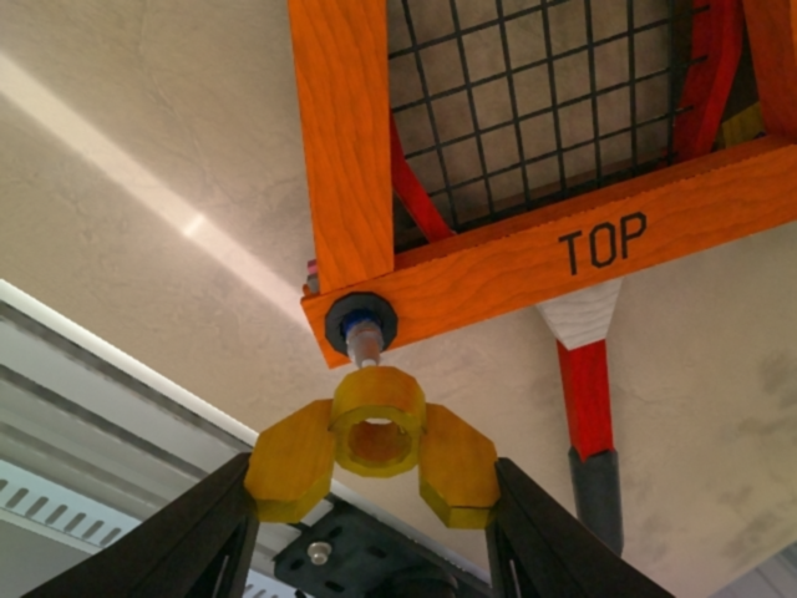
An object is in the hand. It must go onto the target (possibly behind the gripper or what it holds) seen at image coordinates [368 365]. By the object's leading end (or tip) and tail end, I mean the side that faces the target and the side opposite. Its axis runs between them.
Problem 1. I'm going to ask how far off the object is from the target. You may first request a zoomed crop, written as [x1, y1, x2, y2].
[270, 280, 500, 510]
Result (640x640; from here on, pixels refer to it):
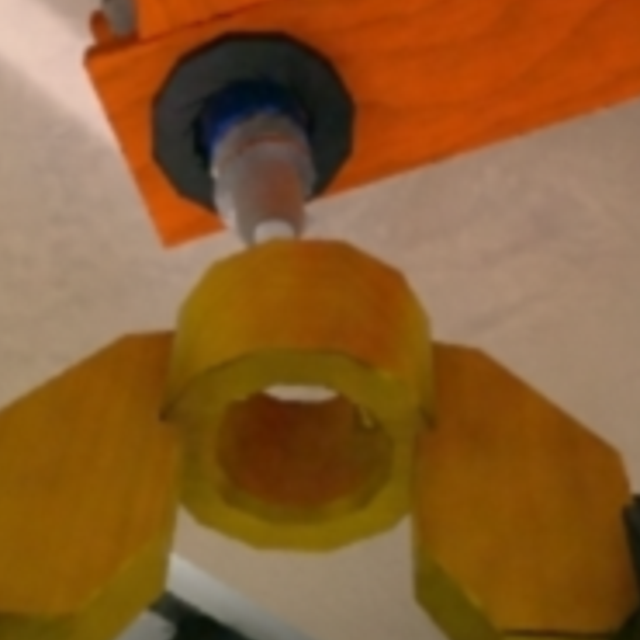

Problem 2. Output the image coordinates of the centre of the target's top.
(274, 238)

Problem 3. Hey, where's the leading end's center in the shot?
(303, 335)

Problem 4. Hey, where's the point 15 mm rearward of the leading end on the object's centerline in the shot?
(296, 468)

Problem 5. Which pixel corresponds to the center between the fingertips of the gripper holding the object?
(295, 549)

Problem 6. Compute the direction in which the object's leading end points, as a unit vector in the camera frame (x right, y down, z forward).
[0.00, -0.48, 0.88]

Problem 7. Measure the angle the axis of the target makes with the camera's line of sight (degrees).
34.1

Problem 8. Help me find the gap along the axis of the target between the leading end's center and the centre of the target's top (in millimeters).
24.9

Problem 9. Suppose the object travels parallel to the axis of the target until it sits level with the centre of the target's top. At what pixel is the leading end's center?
(276, 189)

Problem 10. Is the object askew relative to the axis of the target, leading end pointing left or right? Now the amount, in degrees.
9.5° right

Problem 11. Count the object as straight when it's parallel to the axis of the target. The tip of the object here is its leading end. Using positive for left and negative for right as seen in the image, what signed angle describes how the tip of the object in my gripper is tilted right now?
-9.5°

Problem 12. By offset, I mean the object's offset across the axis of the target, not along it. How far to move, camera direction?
6.2 mm away from the camera.

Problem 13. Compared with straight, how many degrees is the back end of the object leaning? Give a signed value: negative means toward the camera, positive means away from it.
+2.2°

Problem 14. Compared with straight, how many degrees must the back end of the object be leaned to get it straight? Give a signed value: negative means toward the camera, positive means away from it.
-2.2°

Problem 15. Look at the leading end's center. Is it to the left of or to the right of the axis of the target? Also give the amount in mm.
1.2 mm right
